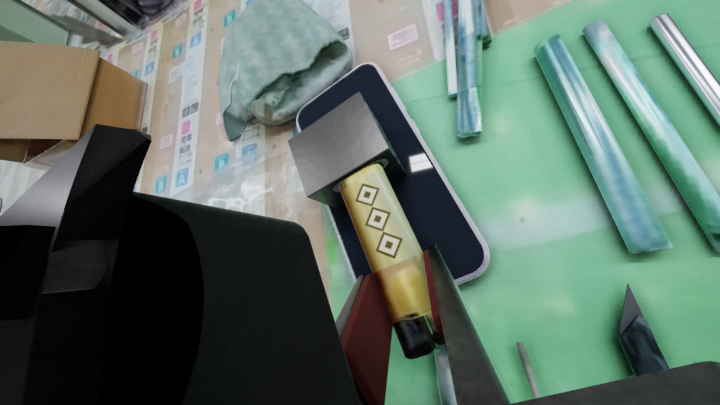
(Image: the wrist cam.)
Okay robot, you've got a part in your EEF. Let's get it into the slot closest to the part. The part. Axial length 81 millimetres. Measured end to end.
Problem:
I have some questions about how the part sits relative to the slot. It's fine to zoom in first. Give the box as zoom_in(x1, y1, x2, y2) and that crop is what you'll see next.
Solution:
zoom_in(230, 130, 470, 370)
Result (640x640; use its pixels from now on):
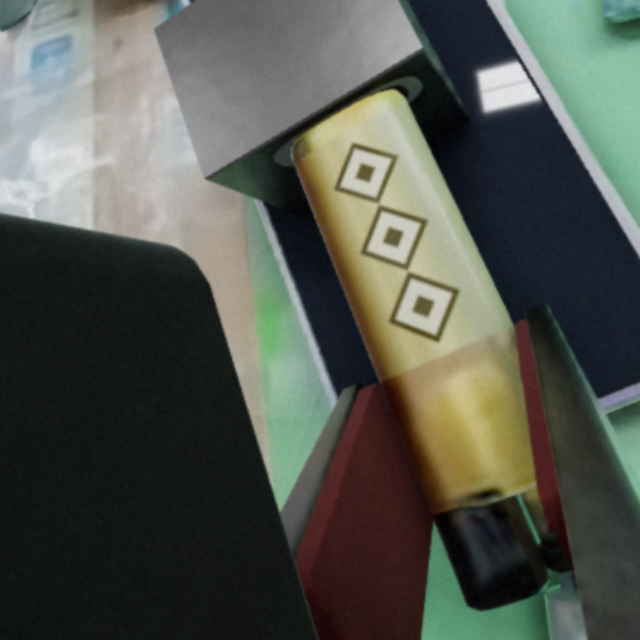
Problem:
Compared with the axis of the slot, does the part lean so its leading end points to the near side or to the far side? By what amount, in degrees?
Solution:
near side, 2°
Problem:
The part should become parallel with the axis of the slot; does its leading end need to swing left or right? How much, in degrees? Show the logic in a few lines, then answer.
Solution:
Leading end at [343, 119]
50 mm back along its center line: [455, 378]
If it were straight, that would be at [458, 377]
The difference has a component of 2.7 px left
At about 6.24 px/mm, that's 2.7 / 6.24 = 0.4 mm
Its rear end leans asin(0.4 / 50) = 0° that way
Answer: 0°
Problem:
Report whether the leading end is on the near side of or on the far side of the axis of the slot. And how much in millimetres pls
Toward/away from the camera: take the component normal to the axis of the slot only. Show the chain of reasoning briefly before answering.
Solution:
Leading end at [343, 119], slot at [346, 123]
Gap along the axis ≈ 1.7 mm
Pushed straight in, it lands at [340, 112]
Its miss has a component of 13.6 px to the near side
Scale that way ≈ 2.39 px/mm
Offset = 13.6 / 2.39 = 5.7 mm
Answer: near side, 5.7 mm
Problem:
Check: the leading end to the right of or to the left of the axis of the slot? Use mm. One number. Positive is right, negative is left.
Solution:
-0.3
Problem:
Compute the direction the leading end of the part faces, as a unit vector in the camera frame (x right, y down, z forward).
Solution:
[-0.37, -0.88, 0.32]
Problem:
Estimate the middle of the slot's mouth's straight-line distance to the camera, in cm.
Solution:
12.5 cm
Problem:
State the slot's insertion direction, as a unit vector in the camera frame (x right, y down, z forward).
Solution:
[-0.37, -0.86, 0.36]
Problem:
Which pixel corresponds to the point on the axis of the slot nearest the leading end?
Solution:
[350, 131]
